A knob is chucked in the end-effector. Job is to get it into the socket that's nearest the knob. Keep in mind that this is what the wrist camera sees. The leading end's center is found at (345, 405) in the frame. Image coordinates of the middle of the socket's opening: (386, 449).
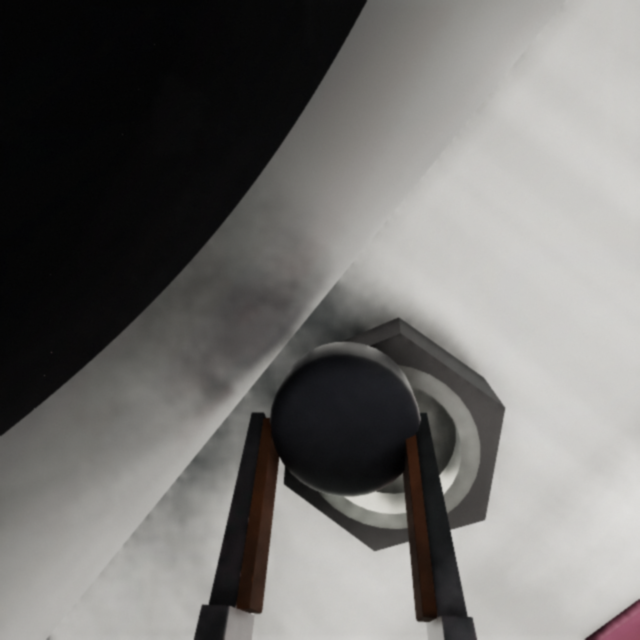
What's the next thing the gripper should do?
Swing the knob's back end 5° left, pivoting on its leading end. Move the knob 15.6 mm right and 16.8 mm farther from the camera. Then push it straight in.

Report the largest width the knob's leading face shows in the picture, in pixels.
134 px

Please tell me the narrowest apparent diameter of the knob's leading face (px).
125 px

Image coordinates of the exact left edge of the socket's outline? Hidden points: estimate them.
(316, 436)

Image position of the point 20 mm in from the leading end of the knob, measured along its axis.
(343, 433)

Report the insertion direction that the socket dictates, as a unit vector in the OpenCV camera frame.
[0.17, -0.18, 0.97]

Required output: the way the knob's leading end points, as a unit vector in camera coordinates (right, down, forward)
[0.09, -0.19, 0.98]

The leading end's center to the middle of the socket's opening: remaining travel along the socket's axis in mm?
7.2 mm

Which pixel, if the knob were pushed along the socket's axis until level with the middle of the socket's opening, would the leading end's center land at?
(347, 397)

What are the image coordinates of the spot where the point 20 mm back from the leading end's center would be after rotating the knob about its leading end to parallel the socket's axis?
(337, 433)

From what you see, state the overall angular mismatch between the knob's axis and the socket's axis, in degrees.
5°
